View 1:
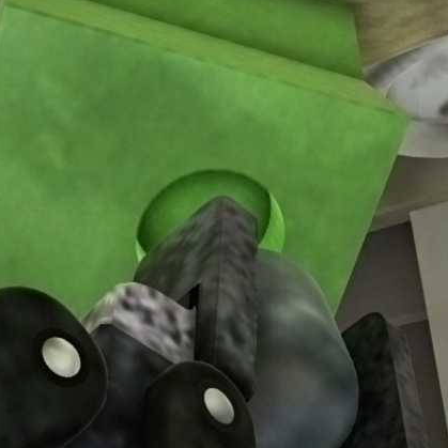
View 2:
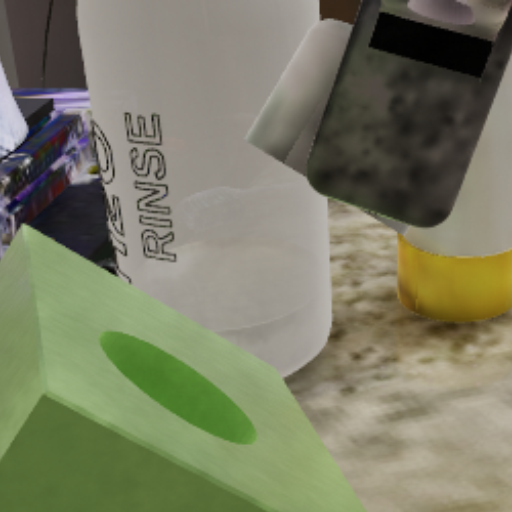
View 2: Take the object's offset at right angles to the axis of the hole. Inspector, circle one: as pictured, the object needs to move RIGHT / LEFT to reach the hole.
Left

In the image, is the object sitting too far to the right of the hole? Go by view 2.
Yes

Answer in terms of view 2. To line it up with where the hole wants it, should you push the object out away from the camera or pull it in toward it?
Pull in

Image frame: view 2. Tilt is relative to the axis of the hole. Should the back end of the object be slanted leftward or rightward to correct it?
It should be slanted rightward.

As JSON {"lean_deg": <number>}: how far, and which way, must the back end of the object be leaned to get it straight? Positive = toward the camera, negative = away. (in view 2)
{"lean_deg": 2}
